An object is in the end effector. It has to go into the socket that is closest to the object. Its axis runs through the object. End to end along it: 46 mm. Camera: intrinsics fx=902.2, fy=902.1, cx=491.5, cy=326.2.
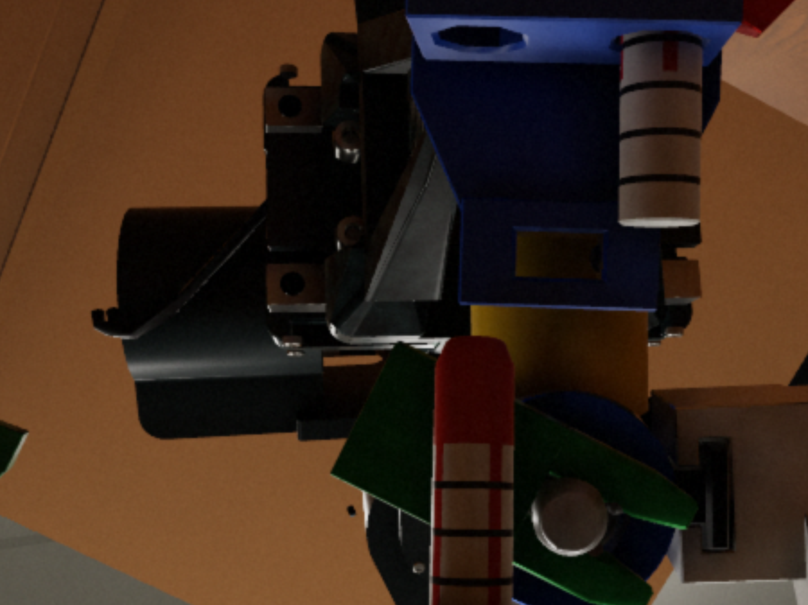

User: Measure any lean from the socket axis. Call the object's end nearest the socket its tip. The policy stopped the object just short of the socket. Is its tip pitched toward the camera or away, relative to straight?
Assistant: Its tip is pitched away from the camera.
